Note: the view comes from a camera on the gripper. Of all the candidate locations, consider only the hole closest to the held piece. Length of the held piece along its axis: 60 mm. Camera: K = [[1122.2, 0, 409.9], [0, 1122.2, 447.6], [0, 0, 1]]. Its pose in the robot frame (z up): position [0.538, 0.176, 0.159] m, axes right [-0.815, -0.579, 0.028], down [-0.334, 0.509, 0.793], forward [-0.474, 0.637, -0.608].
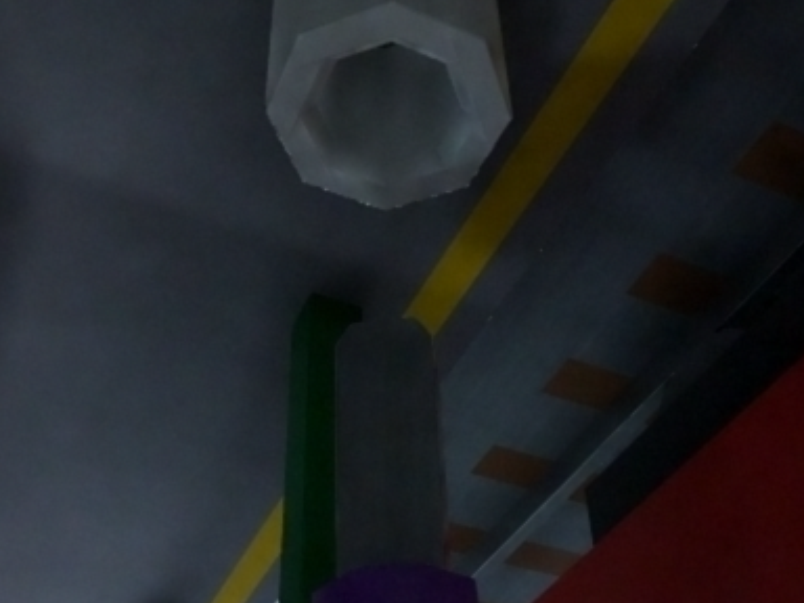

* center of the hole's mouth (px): (389, 116)
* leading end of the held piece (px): (387, 337)
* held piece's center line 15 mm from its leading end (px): (393, 490)
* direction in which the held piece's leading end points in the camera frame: [-0.04, -0.86, 0.51]
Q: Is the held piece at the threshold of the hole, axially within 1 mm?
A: no
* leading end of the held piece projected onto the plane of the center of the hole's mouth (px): (384, 157)
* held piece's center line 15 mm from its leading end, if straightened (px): (391, 479)
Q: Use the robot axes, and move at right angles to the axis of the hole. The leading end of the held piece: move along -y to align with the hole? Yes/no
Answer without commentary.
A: yes
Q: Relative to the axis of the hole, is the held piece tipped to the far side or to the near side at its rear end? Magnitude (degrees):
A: 6.6 degrees to the far side
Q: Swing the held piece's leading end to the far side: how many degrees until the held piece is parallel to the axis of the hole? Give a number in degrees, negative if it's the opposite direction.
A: 6.6
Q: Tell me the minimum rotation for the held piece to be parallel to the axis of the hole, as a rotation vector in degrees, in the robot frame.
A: [5, 4, 0]
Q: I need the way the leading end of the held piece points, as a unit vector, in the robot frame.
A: [0.08, -0.09, -0.99]
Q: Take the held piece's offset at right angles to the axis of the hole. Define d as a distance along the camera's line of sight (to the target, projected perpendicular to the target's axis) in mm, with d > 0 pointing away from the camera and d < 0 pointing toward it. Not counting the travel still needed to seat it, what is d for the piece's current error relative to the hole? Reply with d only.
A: 4.9
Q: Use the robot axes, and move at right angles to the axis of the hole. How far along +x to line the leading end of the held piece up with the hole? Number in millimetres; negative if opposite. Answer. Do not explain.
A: 2.3
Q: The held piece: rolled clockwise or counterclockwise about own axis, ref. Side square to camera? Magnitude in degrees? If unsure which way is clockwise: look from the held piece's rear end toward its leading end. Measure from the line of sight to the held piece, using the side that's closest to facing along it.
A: 6.1 degrees counterclockwise
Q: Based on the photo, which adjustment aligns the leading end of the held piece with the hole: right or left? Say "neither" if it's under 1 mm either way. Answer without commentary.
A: neither
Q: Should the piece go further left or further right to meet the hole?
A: right
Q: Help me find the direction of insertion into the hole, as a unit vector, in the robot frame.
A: [0.00, 0.00, -1.00]
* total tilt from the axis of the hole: 6.6 degrees
